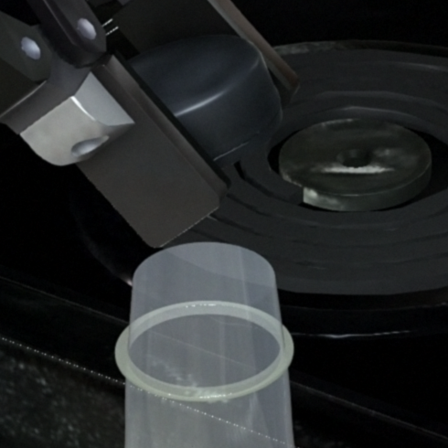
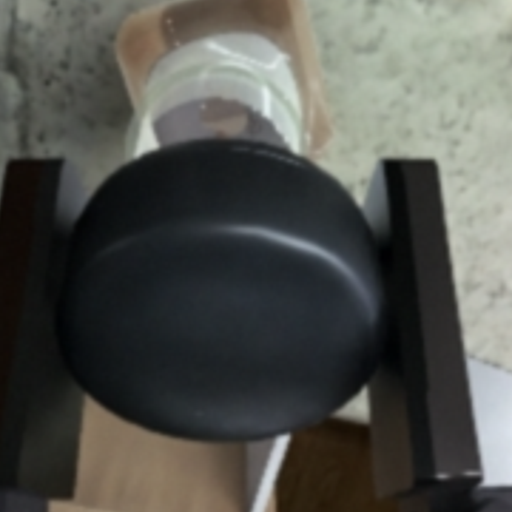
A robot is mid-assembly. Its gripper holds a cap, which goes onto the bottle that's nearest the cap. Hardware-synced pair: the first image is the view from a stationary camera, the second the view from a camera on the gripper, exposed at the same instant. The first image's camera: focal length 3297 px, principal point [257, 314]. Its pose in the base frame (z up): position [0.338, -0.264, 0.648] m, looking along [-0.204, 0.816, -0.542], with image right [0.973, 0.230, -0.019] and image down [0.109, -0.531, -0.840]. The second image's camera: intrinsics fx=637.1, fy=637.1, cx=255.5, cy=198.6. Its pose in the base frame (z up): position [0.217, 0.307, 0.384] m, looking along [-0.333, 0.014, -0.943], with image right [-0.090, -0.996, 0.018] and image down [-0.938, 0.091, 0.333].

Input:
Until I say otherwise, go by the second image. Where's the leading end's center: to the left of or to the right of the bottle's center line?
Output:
Right
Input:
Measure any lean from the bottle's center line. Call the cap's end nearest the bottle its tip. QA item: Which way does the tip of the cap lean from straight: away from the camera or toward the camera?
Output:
The tip leans 17° toward the camera.
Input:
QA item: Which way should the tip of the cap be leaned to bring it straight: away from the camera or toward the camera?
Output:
The tip should be leaned 17° away from the camera.
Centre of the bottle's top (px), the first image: [203, 277]
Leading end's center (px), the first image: [193, 142]
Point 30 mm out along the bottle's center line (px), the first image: [199, 156]
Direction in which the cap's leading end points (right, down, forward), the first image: [0.30, 0.85, 0.43]
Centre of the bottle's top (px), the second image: [214, 180]
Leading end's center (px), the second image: [225, 261]
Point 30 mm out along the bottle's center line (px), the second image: [205, 244]
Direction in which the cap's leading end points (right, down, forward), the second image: [-0.01, -0.60, 0.80]
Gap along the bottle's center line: 35.0 mm
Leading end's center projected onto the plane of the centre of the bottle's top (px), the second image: [230, 181]
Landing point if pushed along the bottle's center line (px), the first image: [198, 283]
